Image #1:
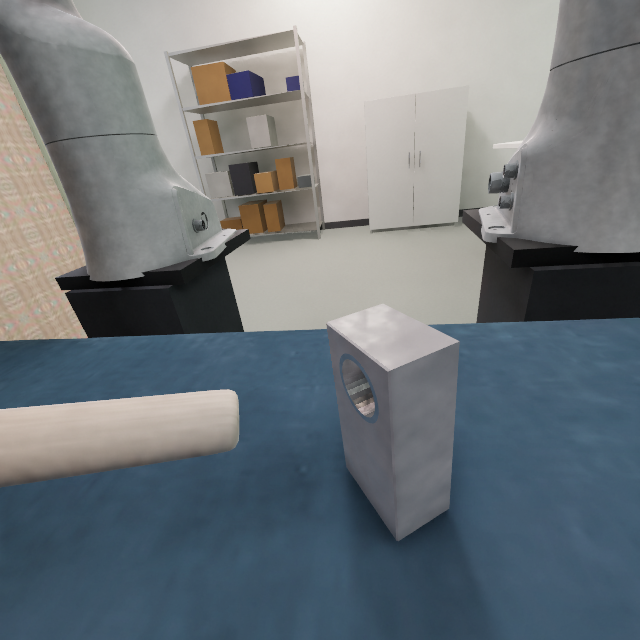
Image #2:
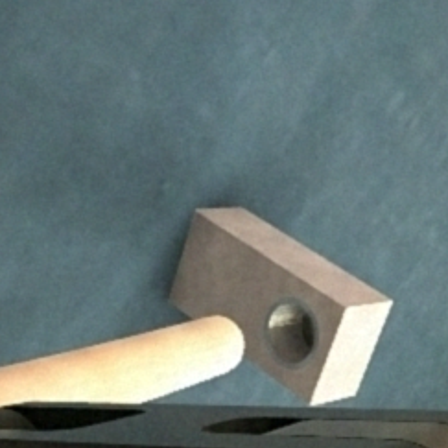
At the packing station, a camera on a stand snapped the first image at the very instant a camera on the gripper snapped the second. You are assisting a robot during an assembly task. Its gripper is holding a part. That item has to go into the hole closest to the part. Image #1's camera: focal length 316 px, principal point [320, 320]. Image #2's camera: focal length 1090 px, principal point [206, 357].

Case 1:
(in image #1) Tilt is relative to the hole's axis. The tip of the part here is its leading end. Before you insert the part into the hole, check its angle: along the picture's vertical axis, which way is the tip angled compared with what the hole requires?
Down
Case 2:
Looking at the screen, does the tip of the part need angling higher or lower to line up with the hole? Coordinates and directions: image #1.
Higher
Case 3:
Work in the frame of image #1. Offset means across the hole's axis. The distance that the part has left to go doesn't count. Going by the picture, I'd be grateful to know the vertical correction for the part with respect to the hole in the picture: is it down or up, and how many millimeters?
Down, 4.5 mm
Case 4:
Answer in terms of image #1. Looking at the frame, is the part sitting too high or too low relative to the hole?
Too high
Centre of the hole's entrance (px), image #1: [357, 388]
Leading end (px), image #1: [238, 418]
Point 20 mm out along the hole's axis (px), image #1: [290, 416]
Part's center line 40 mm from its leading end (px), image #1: [39, 438]
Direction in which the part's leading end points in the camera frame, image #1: [0.95, -0.01, 0.32]
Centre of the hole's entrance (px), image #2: [290, 333]
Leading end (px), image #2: [221, 343]
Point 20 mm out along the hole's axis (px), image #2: [242, 341]
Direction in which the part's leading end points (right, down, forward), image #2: [0.47, -0.13, 0.87]
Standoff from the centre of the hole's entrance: 32.3 mm
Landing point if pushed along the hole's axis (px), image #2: [302, 329]
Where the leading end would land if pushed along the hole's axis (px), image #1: [350, 373]
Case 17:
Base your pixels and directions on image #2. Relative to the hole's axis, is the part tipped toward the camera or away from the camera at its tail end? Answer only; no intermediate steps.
Toward
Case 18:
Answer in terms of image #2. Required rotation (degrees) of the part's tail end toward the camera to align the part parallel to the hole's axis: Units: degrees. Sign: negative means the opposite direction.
-17
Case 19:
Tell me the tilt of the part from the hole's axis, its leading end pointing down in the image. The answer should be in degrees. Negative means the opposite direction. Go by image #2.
-3
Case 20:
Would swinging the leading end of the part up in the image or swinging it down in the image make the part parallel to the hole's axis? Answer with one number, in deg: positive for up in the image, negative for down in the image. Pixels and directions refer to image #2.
-3
